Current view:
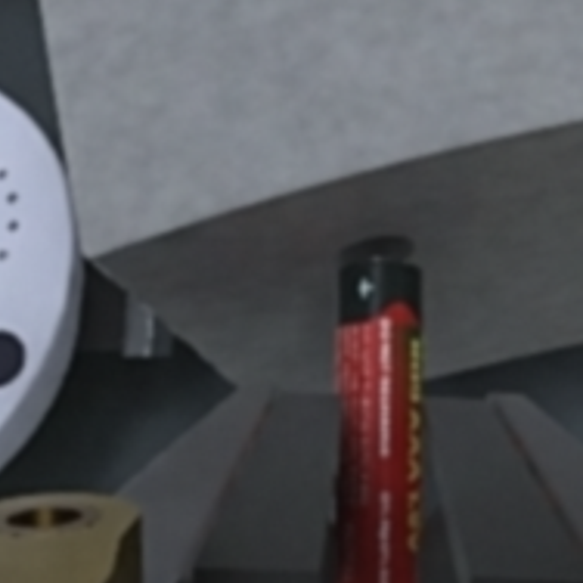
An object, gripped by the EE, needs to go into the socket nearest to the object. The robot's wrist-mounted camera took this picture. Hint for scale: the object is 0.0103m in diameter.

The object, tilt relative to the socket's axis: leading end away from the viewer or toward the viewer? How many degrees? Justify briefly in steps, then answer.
If it were straight, the object would be seen about 67° from end-on
It's seen about 77° from end-on
Its back end leans 77 - 67 = 10° away from the viewer, so its leading end points toward the viewer
Answer: Toward, 10 degrees
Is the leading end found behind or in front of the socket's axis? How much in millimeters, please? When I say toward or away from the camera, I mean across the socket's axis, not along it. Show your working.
Leading end at (380, 260), socket at (372, 255)
Gap along the axis ≈ 4.3 mm
Pushed straight in, it lands at (371, 229)
Its miss has a component of 25.7 px toward the viewer
Scale that way ≈ 3.18 px/mm
Offset = 25.7 / 3.18 = 8.1 mm
Answer: In front, 8.1 mm
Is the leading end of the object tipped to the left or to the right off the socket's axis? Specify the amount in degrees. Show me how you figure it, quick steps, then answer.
Leading end at (380, 260)
30 mm back along its center line: (378, 508)
If it were straight, that would be at (439, 498)
The difference has a component of 63.4 px to the left
At about 8.66 px/mm, that's 63.4 / 8.66 = 7.3 mm
Its back end leans asin(7.3 / 30) = 14° that way, so its leading end points to the right
Answer: Right, 14 degrees
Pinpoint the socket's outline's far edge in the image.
(377, 271)
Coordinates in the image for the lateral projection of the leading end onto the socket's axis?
(380, 285)
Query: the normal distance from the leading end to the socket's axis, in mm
8.1 mm
